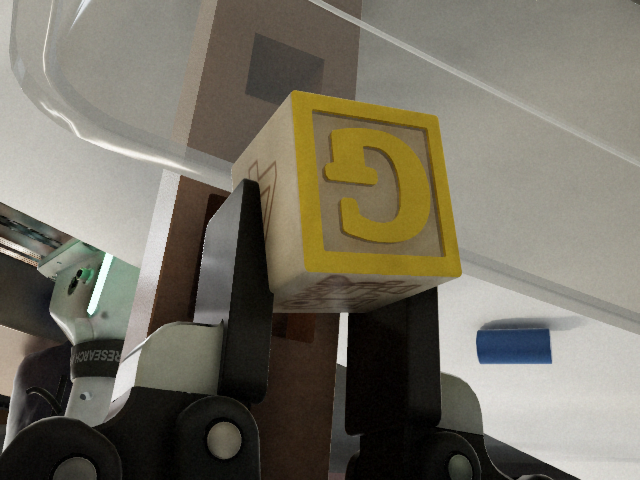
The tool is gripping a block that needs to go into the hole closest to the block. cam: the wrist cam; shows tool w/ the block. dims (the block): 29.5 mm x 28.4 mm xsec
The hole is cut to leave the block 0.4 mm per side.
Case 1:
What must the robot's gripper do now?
Tilt the block's back end 4° toward the top of the picture, pivoting on its leading end. Roll it 12° clockwise, as seen from its back end. Move the block 1 mm left and 1 mm toward the top of the picture. Then push it straight in.
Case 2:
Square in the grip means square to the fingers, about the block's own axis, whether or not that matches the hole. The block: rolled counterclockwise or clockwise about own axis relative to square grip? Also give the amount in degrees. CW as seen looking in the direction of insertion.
11° counterclockwise
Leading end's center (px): (300, 240)
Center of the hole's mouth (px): (260, 267)
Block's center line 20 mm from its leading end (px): (348, 207)
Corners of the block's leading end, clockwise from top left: (229, 165), (355, 179), (369, 313), (236, 313)
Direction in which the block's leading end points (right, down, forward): [-0.44, 0.29, 0.85]
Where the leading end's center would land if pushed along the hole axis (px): (266, 272)
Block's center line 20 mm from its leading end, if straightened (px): (346, 199)
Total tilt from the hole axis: 4°
